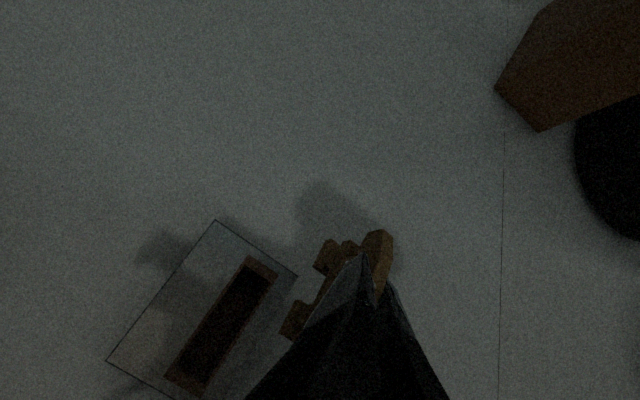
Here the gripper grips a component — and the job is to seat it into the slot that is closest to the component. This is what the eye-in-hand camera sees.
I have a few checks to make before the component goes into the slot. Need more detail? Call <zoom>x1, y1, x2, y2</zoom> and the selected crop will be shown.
<zoom>90, 80, 410, 400</zoom>
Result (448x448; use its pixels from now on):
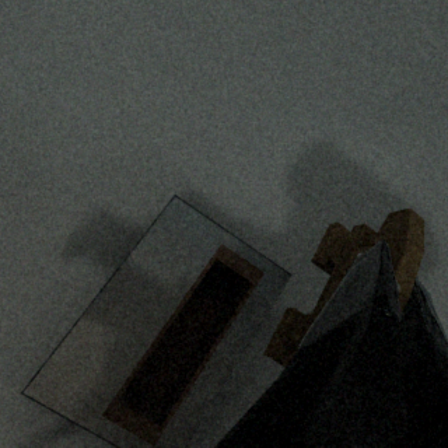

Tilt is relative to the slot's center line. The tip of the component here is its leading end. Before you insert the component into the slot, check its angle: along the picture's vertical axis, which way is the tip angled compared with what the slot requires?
Down

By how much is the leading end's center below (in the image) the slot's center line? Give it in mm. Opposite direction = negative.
-14.6

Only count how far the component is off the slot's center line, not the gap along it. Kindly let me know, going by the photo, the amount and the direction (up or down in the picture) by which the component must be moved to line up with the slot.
Down, 14.6 mm

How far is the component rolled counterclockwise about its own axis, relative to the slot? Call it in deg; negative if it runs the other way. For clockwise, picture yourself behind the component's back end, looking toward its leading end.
1.3

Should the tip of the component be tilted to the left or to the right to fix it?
The tip should be tilted to the right.
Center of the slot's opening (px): (189, 338)
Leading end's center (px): (312, 292)
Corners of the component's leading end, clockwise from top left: (329, 223), (353, 241), (292, 371), (262, 353)
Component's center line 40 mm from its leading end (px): (390, 292)
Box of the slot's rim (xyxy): [117, 258, 253, 426]
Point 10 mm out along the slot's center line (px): (192, 343)
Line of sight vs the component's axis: 28.8 degrees
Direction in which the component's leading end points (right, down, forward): [-0.50, 0.23, 0.83]
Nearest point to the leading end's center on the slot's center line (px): (194, 348)
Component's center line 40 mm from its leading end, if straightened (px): (366, 303)
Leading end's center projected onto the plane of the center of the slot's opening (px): (295, 289)
